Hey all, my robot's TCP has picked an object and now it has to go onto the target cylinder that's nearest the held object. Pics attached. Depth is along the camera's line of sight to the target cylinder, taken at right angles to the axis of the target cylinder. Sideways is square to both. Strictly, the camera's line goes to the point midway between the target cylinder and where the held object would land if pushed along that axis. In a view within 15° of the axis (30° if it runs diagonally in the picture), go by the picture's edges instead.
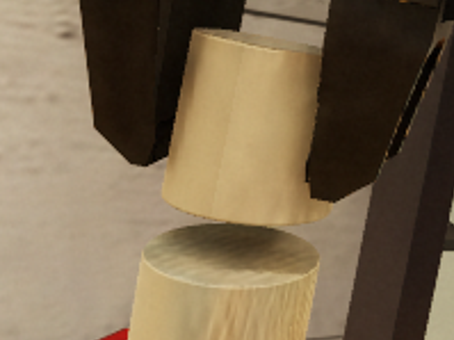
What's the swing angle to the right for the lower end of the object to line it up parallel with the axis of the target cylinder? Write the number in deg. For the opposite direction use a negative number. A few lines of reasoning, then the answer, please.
Lower end at (250, 202)
20 mm back along its center line: (271, 95)
If it were straight, that would be at (269, 95)
The difference has a component of 2.5 px to the right
At about 6.08 px/mm, that's 2.5 / 6.08 = 0.4 mm
Its upper end leans asin(0.4 / 20) = 1° that way, so its lower end points to the left
So: 1

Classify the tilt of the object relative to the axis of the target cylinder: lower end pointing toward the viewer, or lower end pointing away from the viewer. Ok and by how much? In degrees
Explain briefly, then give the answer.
Lower end at (250, 202)
20 mm back along its center line: (271, 95)
If it were straight, that would be at (269, 95)
The difference has a component of 1.0 px away from the viewer
At about 1.04 px/mm, that's 1.0 / 1.04 = 1.0 mm
Its upper end leans asin(1.0 / 20) = 3° that way, so its lower end points toward the viewer
So: toward, 3 deg

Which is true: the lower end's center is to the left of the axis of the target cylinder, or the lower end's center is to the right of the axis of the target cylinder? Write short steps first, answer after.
Lower end at (250, 202), target cylinder at (236, 250)
Gap along the axis ≈ 7.3 mm
Pushed straight on, it lands at (243, 240)
Its miss has a component of 5.4 px to the right
Scale that way ≈ 6.14 px/mm
Offset = 5.4 / 6.14 = 0.9 mm
So: right

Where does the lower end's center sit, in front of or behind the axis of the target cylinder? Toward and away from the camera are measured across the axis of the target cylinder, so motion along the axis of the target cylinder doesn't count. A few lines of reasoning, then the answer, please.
Lower end at (250, 202), target cylinder at (236, 250)
Gap along the axis ≈ 7.3 mm
Pushed straight on, it lands at (243, 240)
Its miss has a component of 10.6 px away from the viewer
Scale that way ≈ 2.16 px/mm
Offset = 10.6 / 2.16 = 4.9 mm
So: behind
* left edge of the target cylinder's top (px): (142, 245)
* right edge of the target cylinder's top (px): (321, 255)
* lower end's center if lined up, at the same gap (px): (243, 210)
